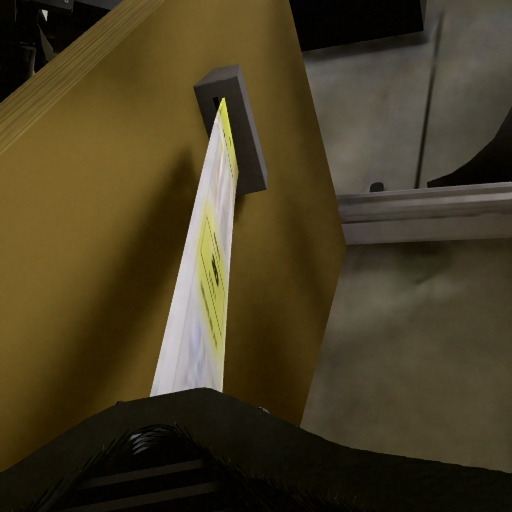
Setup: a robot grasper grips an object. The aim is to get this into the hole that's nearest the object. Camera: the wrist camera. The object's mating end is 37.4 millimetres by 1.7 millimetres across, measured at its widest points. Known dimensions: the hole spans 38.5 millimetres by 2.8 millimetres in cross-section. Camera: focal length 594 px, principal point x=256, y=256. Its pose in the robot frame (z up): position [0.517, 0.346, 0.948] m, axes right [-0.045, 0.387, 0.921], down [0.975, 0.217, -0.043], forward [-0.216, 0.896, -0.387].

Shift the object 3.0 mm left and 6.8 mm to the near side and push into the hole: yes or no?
No. That move goes the wrong way. Tilt the object's rear end 7° to the far side, pivoting on its leading end. Turn it 4° counterclockwise, as seen from its rear end. Move the object 3.0 mm left and 6.8 mm to the far side. Then guide it straight in.
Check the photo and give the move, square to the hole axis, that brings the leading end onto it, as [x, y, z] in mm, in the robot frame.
[4.4, 2.4, -5.4]
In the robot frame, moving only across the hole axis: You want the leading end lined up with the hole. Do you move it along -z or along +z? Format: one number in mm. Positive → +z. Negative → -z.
-5.4
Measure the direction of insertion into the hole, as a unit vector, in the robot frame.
[-0.70, 0.65, -0.28]
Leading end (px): x=230, y=136
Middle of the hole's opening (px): x=225, y=132
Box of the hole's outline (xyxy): [212, 96, 237, 166]
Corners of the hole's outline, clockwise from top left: x=212, y=98, x=217, y=96, x=237, y=165, x=232, y=166
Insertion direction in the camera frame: [0.02, -0.53, 0.85]
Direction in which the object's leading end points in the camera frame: [-0.01, -0.43, 0.90]
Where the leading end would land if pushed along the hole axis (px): x=233, y=121
